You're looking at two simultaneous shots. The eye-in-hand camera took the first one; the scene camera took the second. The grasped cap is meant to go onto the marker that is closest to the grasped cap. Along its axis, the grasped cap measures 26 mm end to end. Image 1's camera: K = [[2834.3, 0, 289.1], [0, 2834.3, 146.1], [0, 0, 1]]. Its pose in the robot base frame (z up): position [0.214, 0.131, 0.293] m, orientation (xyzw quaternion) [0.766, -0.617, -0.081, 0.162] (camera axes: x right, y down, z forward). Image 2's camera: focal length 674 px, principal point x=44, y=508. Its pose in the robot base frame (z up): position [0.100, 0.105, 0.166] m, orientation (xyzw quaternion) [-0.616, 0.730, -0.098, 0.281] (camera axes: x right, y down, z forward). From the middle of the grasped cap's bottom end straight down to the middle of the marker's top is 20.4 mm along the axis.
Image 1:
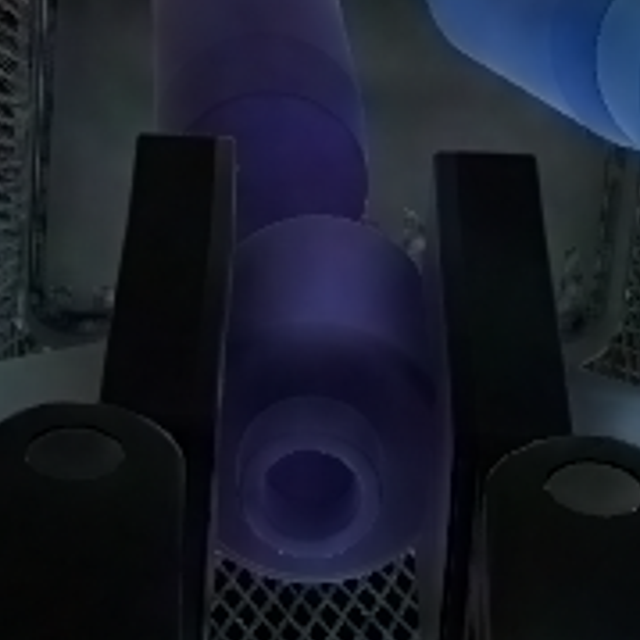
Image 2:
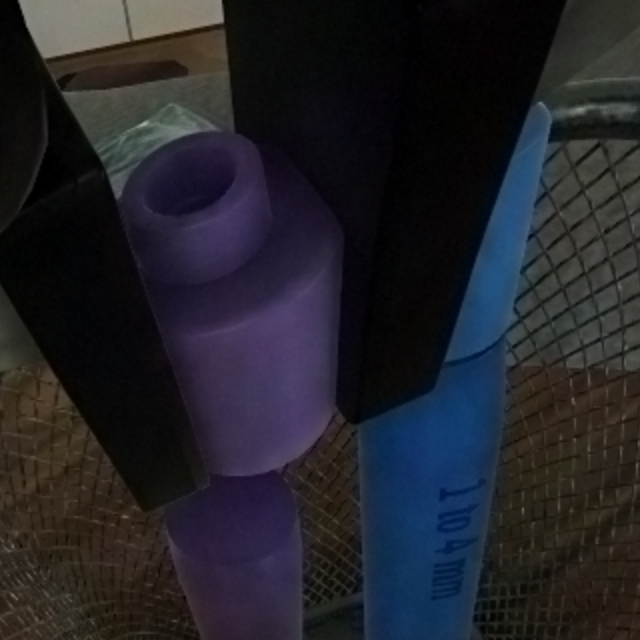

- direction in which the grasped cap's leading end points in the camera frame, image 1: [0.02, -0.36, 0.93]
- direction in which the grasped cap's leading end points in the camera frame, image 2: [0.37, 0.43, 0.82]
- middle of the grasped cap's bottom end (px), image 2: x=243, y=406
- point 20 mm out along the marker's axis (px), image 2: x=215, y=407
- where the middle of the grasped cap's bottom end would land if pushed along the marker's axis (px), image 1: x=296, y=208
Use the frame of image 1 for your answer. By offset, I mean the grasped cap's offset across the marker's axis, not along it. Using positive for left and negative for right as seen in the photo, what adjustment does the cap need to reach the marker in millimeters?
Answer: +2 mm
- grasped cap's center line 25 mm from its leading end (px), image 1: x=313, y=487
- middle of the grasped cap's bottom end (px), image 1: x=319, y=316
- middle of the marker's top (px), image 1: x=266, y=189
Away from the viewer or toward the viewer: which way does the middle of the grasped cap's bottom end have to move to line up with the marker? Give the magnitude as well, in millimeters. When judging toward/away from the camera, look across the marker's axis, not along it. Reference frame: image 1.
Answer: toward, 2 mm
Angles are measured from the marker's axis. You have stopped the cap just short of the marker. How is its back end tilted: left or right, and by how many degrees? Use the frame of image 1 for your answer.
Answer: Left, 6°
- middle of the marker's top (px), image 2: x=228, y=508
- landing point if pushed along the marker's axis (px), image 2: x=251, y=511
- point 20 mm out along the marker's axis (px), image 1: x=286, y=294
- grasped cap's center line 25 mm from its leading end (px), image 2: x=193, y=187
